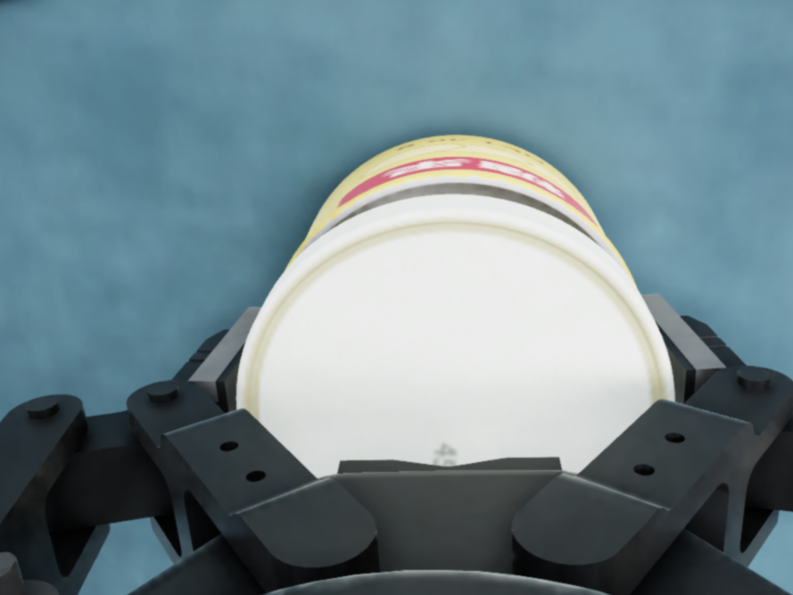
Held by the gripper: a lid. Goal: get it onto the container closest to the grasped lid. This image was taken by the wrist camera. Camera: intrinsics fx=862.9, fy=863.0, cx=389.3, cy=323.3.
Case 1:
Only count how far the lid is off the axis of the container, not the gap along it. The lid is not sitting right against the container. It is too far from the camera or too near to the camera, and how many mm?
Too far from the camera, by 3.2 mm.

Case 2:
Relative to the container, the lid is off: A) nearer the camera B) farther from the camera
B

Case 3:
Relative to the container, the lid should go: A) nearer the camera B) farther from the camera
A
